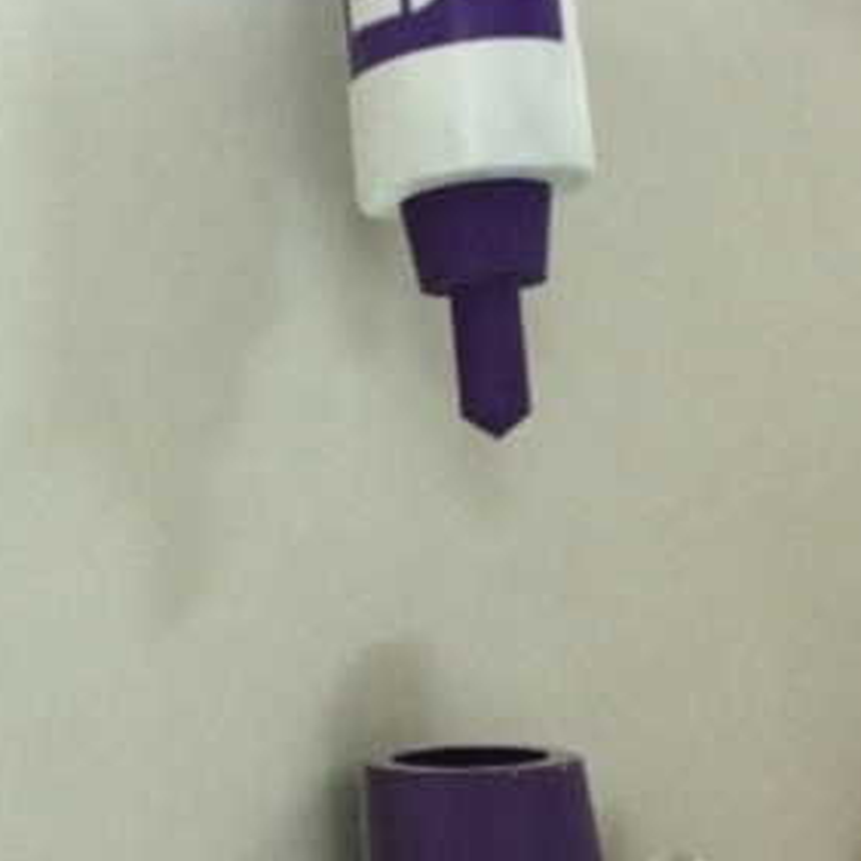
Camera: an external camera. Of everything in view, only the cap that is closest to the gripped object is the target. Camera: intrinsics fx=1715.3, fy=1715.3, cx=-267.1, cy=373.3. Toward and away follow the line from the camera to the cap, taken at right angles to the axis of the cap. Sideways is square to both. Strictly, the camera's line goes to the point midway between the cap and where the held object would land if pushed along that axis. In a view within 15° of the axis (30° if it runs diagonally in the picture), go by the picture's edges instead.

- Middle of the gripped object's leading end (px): (499, 440)
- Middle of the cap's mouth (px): (468, 757)
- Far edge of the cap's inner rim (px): (468, 746)
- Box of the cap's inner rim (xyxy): [390, 746, 549, 768]
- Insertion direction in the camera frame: [0.08, 0.99, -0.10]

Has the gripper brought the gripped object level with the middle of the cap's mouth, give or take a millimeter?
No
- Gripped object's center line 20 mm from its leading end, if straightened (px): (466, 181)
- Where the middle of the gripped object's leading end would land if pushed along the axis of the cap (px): (538, 757)

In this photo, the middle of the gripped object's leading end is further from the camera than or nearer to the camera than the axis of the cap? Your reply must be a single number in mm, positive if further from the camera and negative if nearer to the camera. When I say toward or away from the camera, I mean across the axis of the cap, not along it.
-1.0

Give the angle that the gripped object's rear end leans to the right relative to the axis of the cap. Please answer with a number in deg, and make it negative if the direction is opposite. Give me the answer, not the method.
1

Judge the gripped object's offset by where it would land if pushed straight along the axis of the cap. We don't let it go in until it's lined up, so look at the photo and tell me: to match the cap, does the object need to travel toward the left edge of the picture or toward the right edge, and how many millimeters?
Toward the left edge, 4.8 mm

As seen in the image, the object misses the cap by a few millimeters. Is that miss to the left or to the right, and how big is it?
To the right, 4.8 mm
